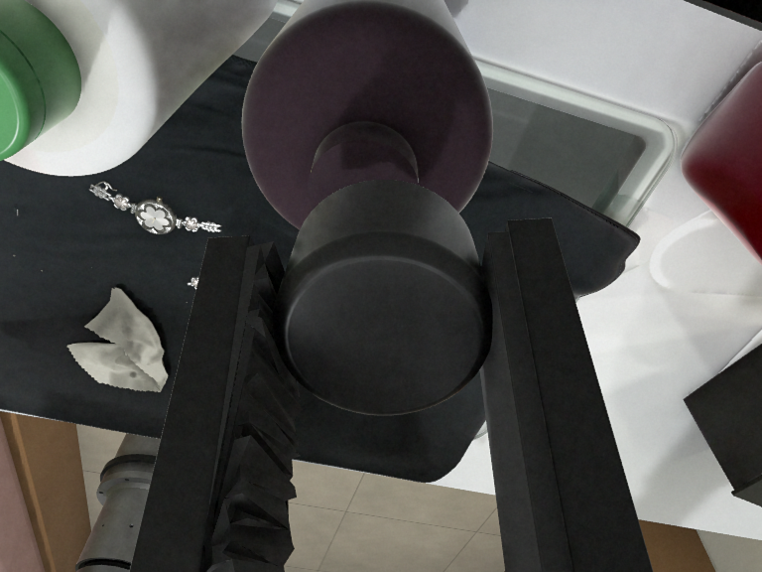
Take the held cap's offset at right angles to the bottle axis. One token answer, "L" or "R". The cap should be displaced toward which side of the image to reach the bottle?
L

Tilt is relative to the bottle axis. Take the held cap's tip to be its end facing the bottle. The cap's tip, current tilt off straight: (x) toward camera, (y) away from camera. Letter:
y

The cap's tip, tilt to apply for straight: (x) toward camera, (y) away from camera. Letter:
x

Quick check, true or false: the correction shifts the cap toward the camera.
False

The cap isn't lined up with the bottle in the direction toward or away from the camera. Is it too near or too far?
Too near

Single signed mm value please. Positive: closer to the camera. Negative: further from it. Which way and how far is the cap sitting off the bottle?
0.6
